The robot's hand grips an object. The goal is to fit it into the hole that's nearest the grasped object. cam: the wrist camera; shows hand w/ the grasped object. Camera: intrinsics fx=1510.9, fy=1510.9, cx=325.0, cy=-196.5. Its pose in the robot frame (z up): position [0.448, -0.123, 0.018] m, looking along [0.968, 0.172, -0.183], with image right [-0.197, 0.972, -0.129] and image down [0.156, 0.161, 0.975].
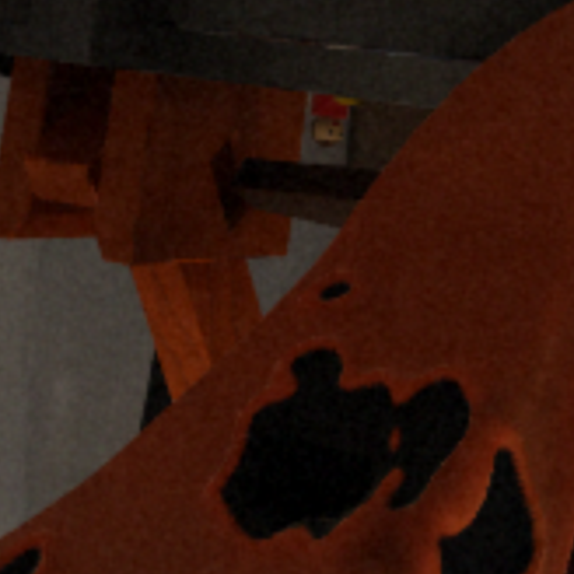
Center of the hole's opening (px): (232, 182)
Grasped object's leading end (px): (249, 182)
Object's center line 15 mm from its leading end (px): (330, 196)
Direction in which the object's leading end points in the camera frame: [-0.61, 0.10, 0.78]
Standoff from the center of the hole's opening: 2 mm
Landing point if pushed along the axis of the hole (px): (233, 180)

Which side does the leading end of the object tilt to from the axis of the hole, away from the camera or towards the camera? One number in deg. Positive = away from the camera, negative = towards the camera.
22.7

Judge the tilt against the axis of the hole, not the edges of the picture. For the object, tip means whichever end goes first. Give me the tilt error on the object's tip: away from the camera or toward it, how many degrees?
Away from the camera, 22.7°

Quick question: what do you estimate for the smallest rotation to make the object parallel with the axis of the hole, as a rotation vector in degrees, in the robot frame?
[1, 1, -23]

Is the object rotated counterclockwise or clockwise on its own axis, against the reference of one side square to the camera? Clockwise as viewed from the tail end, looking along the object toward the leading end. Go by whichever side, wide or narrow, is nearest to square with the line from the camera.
Clockwise

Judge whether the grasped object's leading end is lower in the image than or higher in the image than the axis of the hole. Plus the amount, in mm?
0 mm

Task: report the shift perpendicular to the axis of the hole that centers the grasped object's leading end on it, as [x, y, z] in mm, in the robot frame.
[-0.2, -0.1, 0.2]

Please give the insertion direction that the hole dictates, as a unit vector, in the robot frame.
[0.66, -0.75, 0.02]

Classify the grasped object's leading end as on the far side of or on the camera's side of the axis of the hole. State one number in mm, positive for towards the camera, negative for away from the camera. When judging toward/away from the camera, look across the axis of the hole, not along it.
0

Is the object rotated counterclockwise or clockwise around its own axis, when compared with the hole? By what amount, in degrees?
Hard to tell from this view: probably between 4.0° clockwise and 27.0° counterclockwise. A closer look or another angle would help.
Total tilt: 22.7°
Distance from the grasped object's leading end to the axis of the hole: 0 mm
